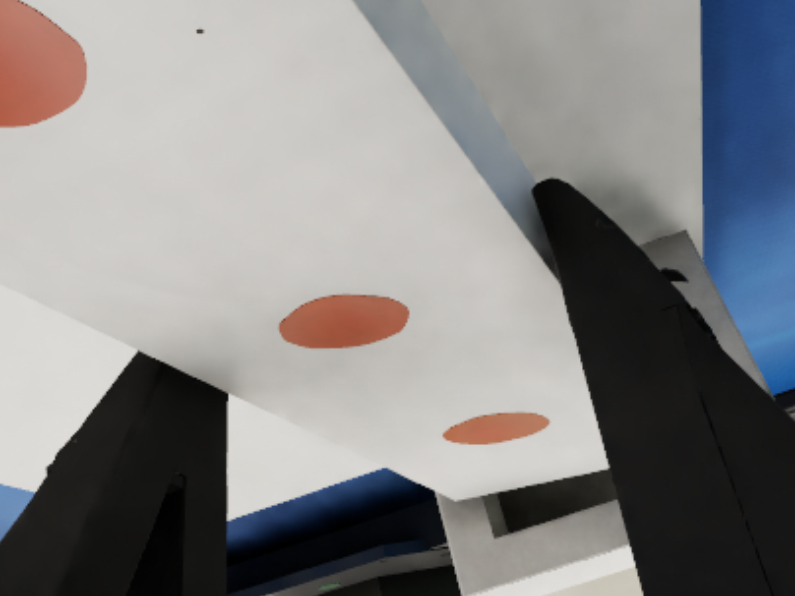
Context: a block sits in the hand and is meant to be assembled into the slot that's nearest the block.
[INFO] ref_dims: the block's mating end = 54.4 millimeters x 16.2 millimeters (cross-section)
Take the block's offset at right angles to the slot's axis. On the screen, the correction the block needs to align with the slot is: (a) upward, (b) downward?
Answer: (b) downward
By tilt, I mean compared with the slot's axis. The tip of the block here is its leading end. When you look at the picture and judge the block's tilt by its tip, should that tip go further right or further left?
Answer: The tip should go further left.
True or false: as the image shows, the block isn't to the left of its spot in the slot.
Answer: False
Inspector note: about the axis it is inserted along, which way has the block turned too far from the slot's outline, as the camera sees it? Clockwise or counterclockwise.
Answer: clockwise
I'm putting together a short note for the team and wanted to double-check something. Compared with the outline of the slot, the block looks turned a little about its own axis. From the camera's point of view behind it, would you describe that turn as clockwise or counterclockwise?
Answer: Clockwise
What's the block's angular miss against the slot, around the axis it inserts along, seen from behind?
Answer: 7 degrees clockwise
